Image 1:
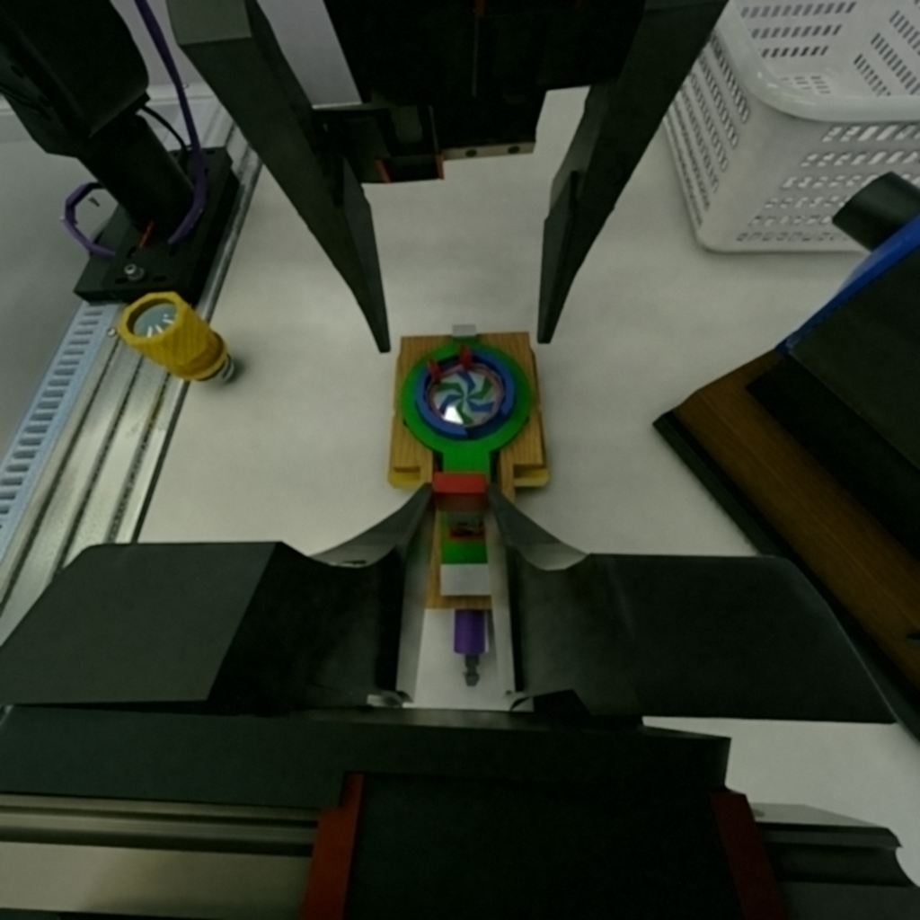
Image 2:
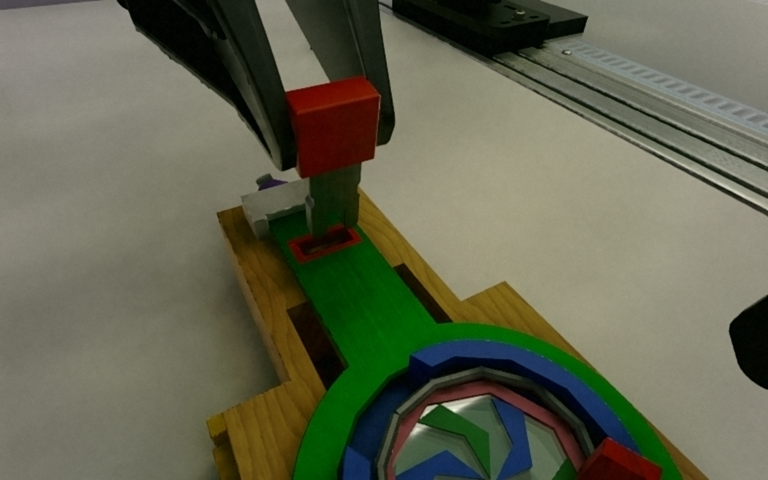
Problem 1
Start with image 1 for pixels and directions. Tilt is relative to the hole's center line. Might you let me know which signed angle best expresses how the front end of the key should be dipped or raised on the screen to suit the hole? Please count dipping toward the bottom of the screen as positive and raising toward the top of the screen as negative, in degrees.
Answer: -10°
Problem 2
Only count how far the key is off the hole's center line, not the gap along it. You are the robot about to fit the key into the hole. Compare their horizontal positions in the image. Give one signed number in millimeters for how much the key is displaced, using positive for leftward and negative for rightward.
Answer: +2.5 mm
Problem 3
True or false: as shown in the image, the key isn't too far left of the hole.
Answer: False
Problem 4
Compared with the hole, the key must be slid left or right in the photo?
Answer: Right
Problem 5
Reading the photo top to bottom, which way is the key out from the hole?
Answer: Toward the top
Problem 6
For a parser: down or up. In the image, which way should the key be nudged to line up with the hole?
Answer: down
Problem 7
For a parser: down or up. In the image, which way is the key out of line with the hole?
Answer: up
